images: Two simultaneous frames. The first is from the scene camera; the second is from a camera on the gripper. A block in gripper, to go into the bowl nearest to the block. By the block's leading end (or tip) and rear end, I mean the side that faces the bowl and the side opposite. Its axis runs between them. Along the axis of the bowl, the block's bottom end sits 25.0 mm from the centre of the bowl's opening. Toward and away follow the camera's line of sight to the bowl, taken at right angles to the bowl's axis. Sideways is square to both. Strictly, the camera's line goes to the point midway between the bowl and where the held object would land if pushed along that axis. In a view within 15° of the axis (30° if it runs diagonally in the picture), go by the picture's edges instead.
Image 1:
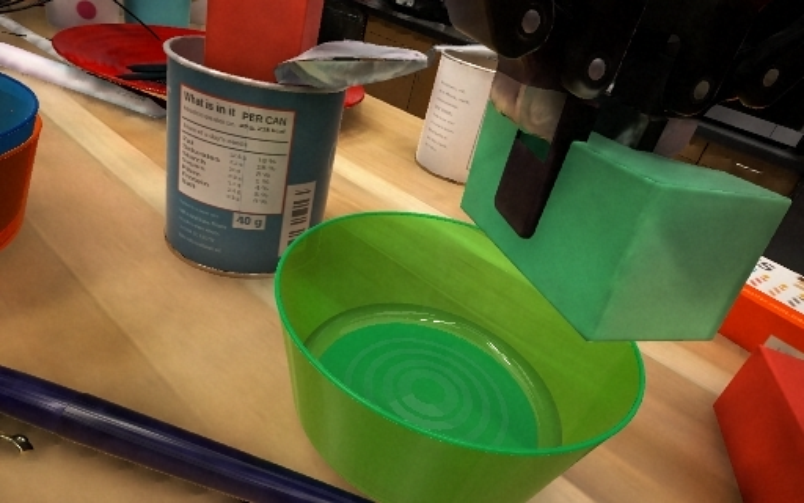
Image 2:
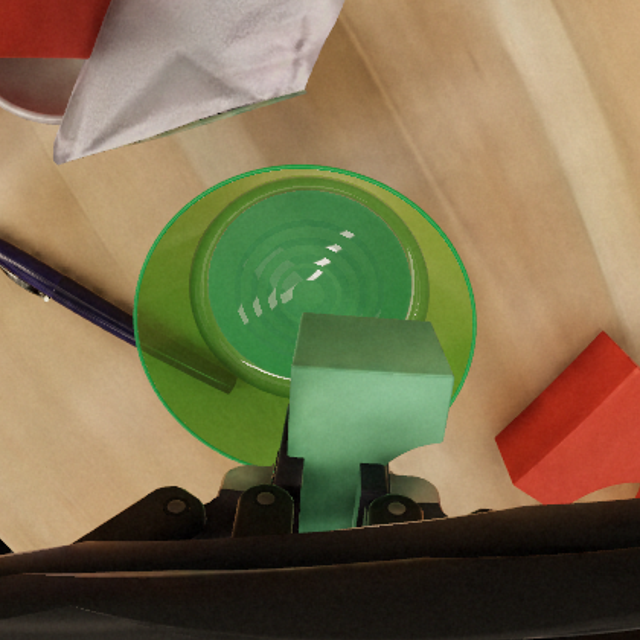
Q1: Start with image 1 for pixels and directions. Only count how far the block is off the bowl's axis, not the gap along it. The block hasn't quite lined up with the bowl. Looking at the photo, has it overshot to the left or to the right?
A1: It has overshot to the right.
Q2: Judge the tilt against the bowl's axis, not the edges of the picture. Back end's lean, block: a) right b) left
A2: b
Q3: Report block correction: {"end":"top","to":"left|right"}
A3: {"end":"top","to":"right"}
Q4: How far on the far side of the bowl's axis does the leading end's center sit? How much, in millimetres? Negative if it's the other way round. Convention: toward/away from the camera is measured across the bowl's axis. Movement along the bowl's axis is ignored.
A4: -1
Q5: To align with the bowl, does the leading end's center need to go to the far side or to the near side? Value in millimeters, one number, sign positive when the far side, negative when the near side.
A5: 1
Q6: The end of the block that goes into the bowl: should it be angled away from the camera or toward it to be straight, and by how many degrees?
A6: Away from the camera, 3°
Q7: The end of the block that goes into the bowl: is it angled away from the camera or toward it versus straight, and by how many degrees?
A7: Toward the camera, 3°
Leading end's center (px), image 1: (564, 263)
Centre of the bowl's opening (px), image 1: (461, 297)
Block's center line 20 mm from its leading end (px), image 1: (588, 199)
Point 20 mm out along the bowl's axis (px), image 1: (480, 245)
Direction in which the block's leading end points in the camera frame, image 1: [-0.20, 0.88, 0.43]
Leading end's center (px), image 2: (356, 427)
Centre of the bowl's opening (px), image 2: (302, 341)
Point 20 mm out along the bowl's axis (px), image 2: (298, 371)
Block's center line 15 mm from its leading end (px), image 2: (357, 453)
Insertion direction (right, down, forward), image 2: [0.00, -0.33, 0.94]
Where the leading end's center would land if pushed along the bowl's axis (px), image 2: (354, 385)
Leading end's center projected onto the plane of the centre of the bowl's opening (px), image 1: (533, 329)
